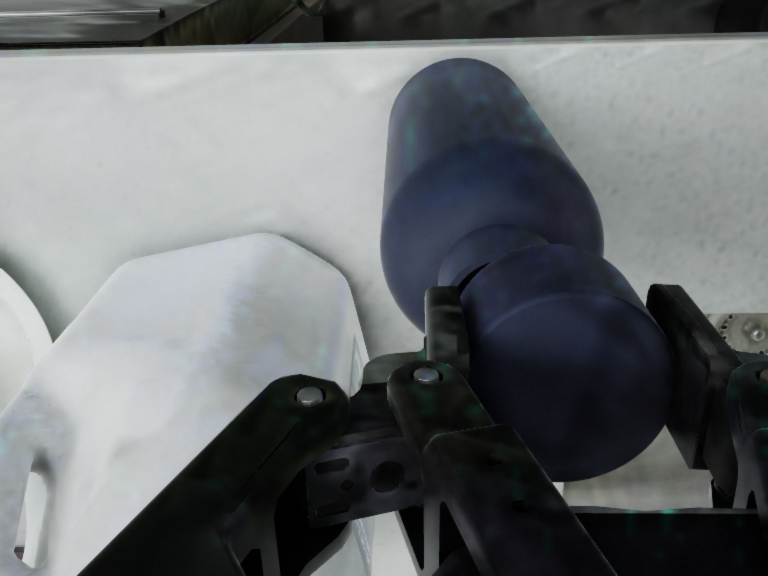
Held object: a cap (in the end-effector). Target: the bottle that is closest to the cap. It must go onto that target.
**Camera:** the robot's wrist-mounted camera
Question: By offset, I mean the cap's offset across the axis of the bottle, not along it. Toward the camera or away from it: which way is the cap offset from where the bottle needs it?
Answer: Toward
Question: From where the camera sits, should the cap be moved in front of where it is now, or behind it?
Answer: behind
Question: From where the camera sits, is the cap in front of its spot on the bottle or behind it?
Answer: in front
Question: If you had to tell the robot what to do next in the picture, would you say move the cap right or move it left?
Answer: I'd say move it left.
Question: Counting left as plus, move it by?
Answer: 7 mm
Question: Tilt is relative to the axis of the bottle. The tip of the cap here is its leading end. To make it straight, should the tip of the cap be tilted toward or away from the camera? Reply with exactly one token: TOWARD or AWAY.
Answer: TOWARD
